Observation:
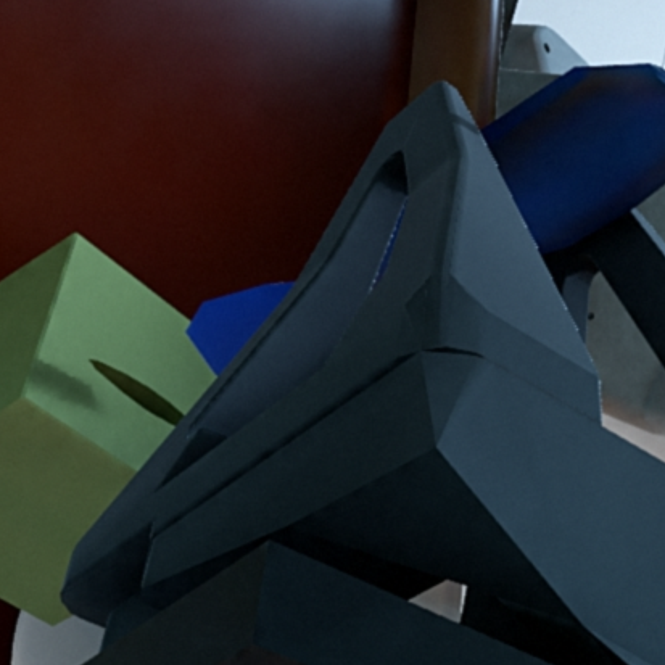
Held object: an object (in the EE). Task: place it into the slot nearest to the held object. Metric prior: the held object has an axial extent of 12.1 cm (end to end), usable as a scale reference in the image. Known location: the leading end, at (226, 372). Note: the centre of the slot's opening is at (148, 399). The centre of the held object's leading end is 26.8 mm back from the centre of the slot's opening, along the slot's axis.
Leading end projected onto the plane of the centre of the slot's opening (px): (128, 430)
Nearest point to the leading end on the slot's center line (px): (242, 343)

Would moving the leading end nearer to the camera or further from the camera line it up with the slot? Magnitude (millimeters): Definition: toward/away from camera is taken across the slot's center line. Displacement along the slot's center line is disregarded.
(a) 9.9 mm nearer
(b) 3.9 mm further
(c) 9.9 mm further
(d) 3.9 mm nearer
c

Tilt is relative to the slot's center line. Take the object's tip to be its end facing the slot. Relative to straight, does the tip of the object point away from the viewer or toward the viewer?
away

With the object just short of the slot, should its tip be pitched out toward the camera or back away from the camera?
Out toward the camera

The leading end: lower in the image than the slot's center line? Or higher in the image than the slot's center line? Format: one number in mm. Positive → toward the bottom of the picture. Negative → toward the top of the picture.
3.4

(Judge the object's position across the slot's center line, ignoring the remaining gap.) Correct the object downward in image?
No
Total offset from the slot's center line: 10.4 mm
